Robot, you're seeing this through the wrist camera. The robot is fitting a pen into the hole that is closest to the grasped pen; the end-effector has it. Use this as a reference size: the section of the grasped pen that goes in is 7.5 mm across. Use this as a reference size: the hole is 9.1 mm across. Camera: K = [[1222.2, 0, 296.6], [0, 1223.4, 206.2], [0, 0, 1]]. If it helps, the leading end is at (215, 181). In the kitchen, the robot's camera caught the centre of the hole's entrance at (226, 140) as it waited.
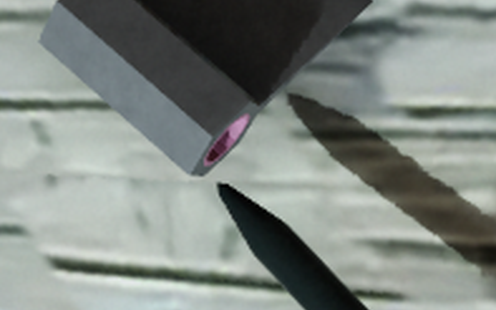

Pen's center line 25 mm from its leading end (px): (315, 287)
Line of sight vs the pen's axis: 68.6°
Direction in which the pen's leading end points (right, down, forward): [-0.66, -0.69, 0.31]
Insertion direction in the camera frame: [-0.74, -0.65, 0.14]
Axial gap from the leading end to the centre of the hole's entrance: 1 mm
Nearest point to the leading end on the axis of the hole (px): (232, 144)
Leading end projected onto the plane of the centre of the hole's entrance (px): (210, 176)

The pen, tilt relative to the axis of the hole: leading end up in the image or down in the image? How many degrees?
Up, 4.9°

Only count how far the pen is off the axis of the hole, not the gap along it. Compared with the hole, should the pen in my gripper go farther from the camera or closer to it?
It should go closer to the camera.

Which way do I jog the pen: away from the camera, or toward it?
toward

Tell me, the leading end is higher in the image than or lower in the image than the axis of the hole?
Lower

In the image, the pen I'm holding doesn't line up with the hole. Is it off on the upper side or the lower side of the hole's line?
lower

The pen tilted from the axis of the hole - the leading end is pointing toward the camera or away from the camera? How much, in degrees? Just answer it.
Away, 9.6°
